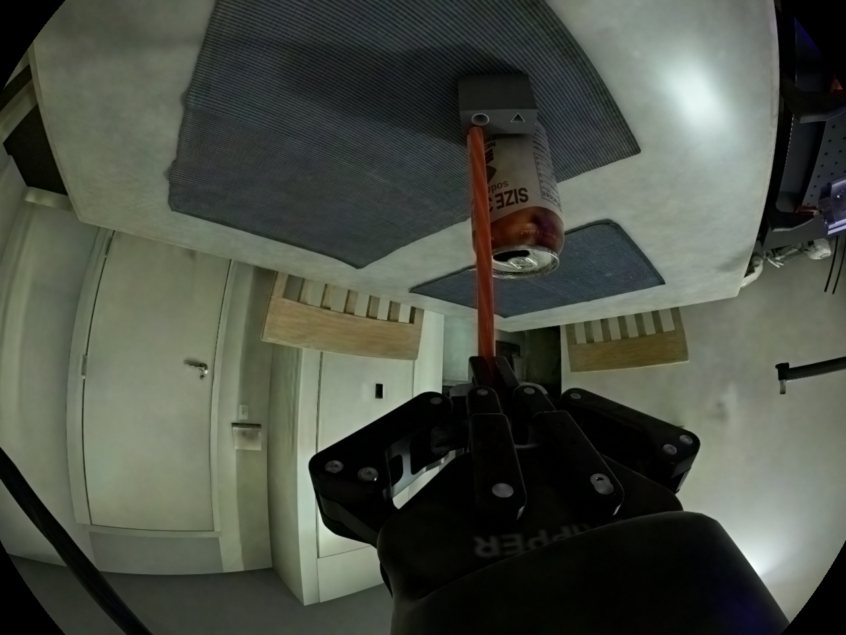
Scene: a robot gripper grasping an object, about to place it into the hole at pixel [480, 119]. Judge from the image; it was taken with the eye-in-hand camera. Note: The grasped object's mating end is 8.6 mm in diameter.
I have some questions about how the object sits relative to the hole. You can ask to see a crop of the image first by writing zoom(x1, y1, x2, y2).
zoom(440, 90, 540, 190)
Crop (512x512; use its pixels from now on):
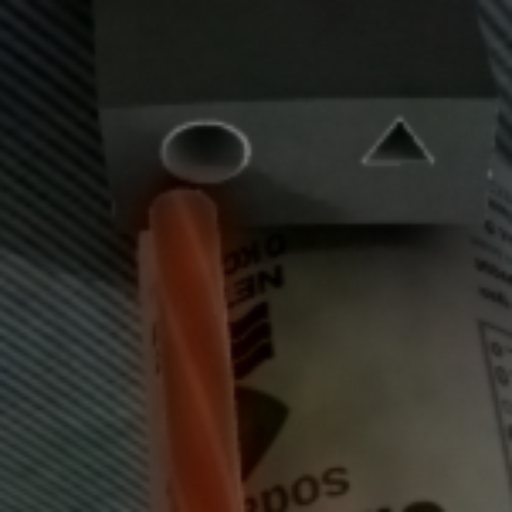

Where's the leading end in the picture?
(182, 208)

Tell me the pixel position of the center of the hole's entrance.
(205, 152)

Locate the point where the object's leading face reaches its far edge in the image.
(184, 229)

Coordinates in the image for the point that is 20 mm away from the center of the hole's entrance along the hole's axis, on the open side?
(215, 261)

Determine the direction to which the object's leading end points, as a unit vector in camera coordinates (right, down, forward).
[0.01, -0.99, 0.15]

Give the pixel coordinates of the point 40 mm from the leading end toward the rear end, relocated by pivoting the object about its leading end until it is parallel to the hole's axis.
(198, 443)

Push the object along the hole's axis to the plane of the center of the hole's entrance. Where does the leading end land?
(181, 198)

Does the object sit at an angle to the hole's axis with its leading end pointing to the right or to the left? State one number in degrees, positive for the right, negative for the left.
0

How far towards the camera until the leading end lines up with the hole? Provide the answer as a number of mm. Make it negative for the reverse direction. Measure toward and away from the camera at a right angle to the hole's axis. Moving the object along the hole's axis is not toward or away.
8

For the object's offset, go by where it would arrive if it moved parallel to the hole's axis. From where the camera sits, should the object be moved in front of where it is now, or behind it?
in front

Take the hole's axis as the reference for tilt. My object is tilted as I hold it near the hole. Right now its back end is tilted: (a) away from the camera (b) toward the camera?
a

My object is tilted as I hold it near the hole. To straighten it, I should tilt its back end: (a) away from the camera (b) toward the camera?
b

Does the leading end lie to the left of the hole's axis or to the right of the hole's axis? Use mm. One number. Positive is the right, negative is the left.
-4
